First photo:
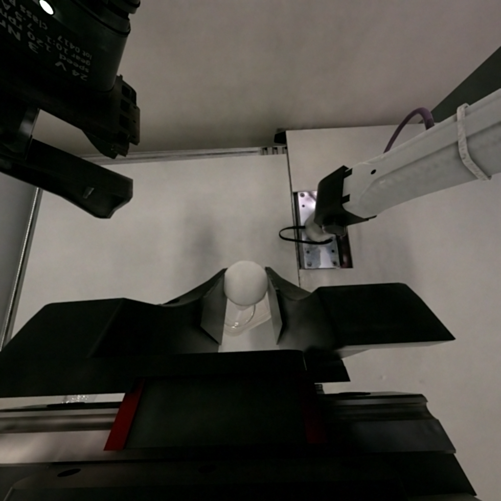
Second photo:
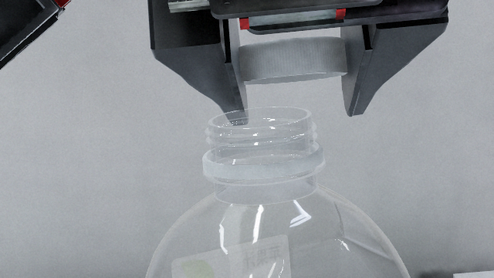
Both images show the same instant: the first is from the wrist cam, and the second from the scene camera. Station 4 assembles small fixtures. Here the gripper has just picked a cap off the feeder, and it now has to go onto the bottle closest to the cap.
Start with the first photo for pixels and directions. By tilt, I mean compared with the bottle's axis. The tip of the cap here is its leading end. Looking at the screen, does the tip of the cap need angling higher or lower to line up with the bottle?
Higher
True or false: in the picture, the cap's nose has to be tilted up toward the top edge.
True
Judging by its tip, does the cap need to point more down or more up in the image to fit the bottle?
up
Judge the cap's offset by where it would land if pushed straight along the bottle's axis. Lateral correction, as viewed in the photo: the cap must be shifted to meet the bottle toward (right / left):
Left
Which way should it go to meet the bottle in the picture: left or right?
Left
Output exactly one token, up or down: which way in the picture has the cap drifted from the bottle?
up
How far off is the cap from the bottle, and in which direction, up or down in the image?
23.1 mm up
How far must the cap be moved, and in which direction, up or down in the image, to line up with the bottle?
23.1 mm down
